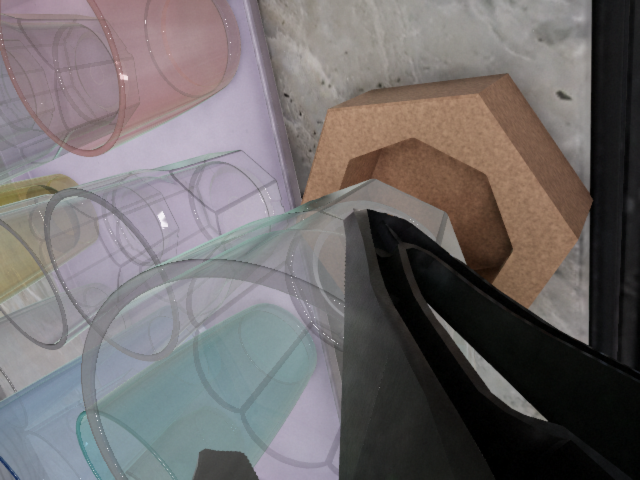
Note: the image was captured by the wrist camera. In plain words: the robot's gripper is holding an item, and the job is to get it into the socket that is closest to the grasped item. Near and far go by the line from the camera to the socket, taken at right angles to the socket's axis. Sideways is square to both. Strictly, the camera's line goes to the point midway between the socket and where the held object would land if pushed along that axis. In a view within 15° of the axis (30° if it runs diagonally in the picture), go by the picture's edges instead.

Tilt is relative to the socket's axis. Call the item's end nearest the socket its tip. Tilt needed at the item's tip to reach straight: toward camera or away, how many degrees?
Toward, 12°

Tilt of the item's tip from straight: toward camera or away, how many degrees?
Away, 12°

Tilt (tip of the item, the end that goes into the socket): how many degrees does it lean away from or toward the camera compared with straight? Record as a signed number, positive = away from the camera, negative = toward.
12°

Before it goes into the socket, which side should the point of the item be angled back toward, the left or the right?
It should be angled back toward the right.

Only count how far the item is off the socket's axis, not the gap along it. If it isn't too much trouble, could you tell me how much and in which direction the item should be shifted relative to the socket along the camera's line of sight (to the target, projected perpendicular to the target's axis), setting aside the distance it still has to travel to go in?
3.6 mm toward the camera

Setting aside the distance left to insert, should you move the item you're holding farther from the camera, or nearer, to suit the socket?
Nearer
